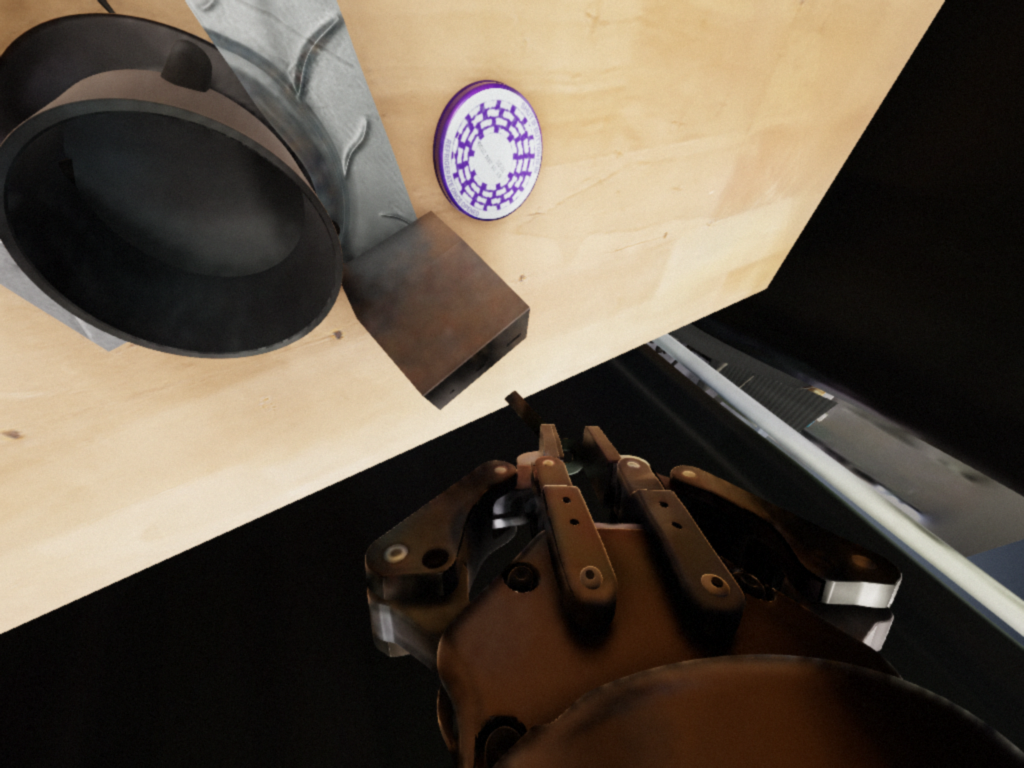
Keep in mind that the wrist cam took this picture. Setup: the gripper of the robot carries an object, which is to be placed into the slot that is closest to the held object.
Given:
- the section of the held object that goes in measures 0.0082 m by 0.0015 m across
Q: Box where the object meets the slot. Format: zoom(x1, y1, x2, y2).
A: zoom(450, 320, 560, 430)
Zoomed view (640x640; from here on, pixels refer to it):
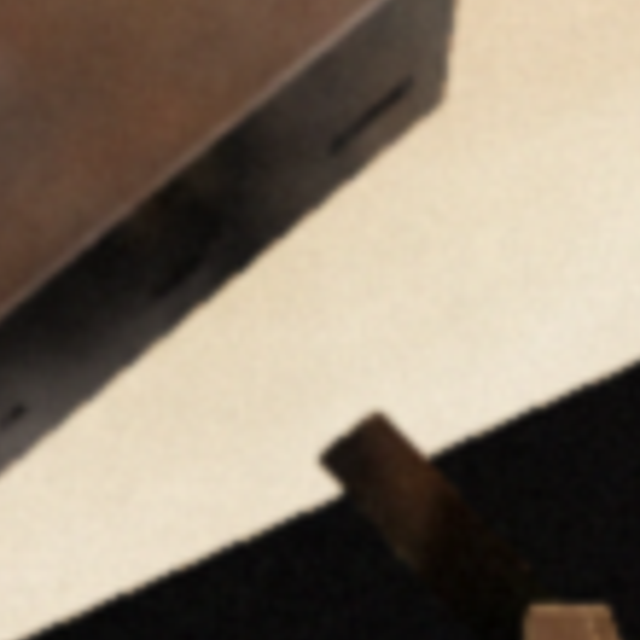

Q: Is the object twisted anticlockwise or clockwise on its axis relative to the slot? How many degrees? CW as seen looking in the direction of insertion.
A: Can't tell exactly from this view: probably between 33° clockwise and 2° clockwise. A closer look or another angle would help.

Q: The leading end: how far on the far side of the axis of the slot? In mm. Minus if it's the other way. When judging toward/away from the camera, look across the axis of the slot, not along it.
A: 7

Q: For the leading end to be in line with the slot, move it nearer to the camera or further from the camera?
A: Nearer

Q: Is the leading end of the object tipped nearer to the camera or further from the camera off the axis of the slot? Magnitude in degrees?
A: 4° further

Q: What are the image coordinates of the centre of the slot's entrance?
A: [195, 263]

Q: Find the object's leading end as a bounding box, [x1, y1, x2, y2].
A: [313, 404, 376, 458]

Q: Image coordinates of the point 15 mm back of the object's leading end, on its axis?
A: [453, 547]

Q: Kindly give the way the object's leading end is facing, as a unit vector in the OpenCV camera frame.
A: [-0.66, -0.71, 0.24]

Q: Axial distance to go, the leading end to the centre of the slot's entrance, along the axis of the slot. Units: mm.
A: 20 mm

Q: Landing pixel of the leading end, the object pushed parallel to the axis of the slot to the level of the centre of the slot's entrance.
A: [206, 278]
